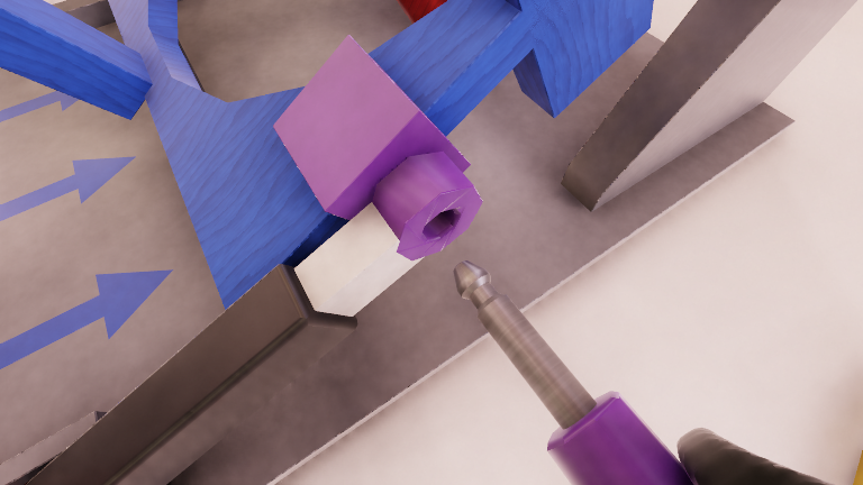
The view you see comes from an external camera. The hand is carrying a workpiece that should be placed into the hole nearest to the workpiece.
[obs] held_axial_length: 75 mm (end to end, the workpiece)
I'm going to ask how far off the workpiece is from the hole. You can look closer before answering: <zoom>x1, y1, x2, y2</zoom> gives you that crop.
<zoom>370, 170, 590, 390</zoom>
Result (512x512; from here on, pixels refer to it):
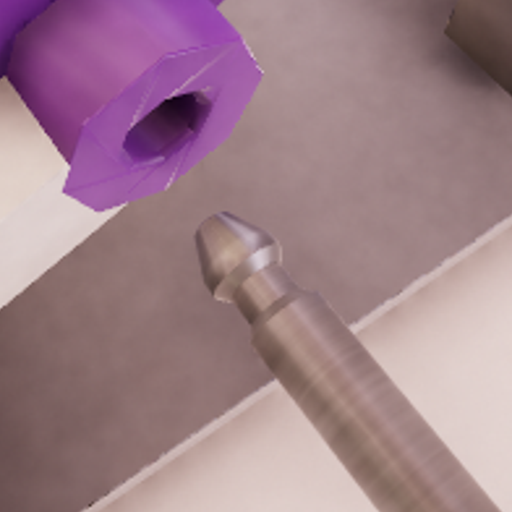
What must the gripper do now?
Move the workpiece 2 mm to the right and 6 mm toward the viewer. Then guide it straight in.
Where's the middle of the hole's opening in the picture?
[164, 130]
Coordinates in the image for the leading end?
[209, 224]
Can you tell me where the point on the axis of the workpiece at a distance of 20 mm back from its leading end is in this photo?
[343, 392]
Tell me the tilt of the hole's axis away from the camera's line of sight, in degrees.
65.1°
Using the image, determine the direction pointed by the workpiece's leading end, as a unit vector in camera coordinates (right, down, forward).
[-0.56, -0.71, 0.43]
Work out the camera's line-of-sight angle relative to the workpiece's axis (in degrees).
70.3°
